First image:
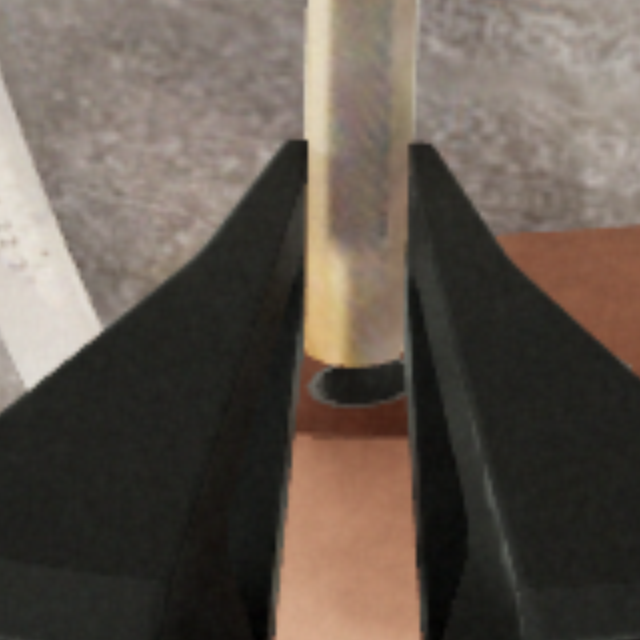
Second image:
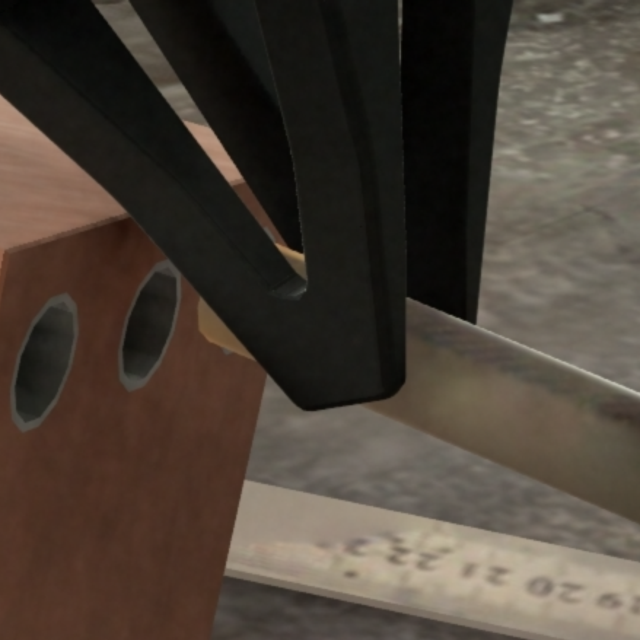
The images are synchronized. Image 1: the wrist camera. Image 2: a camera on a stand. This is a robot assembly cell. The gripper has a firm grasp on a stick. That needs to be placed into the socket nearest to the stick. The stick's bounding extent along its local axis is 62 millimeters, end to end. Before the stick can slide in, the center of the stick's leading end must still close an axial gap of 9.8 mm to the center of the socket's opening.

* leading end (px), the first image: [354, 345]
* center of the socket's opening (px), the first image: [365, 380]
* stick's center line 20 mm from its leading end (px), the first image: [356, 205]
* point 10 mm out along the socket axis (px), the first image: [356, 320]
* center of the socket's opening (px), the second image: [150, 324]
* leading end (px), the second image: [230, 286]
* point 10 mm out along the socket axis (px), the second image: [224, 347]
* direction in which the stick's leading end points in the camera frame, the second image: [-0.81, -0.36, 0.47]
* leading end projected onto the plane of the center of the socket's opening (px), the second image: [157, 264]
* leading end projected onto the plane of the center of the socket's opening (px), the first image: [363, 407]

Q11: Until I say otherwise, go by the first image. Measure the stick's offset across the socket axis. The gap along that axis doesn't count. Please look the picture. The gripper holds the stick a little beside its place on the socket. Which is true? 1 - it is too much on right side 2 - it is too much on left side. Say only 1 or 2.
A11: 2

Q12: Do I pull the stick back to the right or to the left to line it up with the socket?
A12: right

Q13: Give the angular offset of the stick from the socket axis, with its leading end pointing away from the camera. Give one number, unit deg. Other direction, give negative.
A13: -1

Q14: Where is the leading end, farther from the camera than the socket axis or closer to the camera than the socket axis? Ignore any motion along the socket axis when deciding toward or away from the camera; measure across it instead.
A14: closer

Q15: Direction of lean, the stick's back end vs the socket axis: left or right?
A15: right

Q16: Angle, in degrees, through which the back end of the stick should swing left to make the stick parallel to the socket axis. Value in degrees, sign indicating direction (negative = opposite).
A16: 8

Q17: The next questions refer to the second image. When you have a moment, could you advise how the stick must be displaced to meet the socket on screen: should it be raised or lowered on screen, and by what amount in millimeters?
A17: Lowered, 7.1 mm

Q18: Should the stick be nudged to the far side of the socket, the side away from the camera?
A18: Yes
